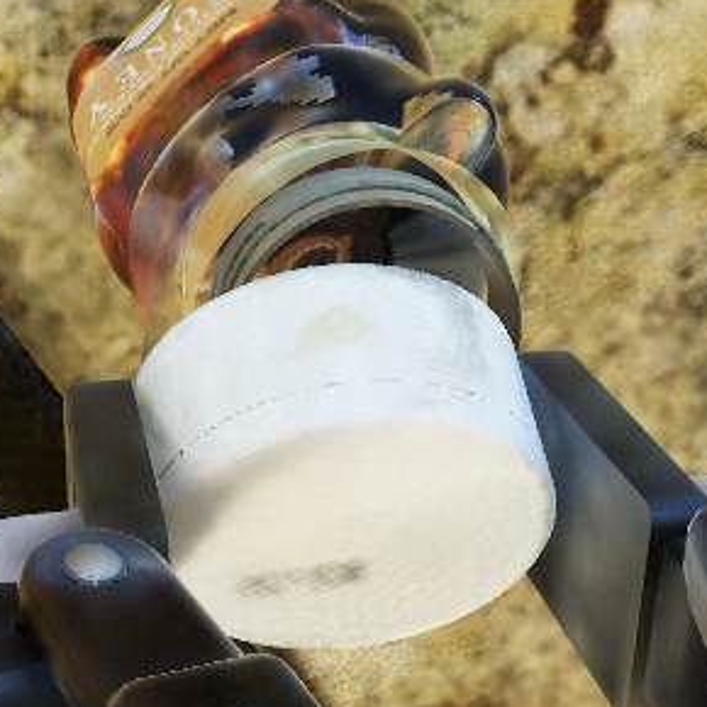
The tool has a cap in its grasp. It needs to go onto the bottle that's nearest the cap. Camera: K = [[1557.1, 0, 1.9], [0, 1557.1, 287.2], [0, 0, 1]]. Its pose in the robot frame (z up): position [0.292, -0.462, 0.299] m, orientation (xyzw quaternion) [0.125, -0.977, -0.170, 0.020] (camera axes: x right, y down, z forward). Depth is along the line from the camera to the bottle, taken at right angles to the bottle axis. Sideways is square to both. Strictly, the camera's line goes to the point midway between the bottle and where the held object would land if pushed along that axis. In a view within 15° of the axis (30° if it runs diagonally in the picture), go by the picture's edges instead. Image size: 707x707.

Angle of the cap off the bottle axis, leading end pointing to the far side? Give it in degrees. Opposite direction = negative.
-24
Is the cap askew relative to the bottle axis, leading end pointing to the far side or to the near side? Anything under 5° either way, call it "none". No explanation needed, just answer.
Near side
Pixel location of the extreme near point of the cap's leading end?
[237, 285]
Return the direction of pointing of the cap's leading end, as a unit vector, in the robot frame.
[0.14, -0.41, -0.90]
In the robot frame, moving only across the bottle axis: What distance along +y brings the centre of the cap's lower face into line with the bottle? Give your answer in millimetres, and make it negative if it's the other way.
-5
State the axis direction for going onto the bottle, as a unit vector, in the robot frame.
[0.00, 0.00, -1.00]
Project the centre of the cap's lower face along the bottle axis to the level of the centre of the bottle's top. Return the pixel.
[303, 362]
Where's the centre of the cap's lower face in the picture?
[319, 398]
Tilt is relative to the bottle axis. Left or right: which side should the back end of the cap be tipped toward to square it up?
Right
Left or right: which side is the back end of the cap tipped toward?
Left
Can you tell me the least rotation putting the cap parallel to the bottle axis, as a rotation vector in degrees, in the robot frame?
[25, 8, 0]
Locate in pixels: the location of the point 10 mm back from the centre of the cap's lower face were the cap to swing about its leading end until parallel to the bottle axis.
[338, 438]
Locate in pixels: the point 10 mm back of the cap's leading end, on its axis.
[336, 472]
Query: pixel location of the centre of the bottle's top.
[373, 339]
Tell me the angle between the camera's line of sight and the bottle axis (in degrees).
25
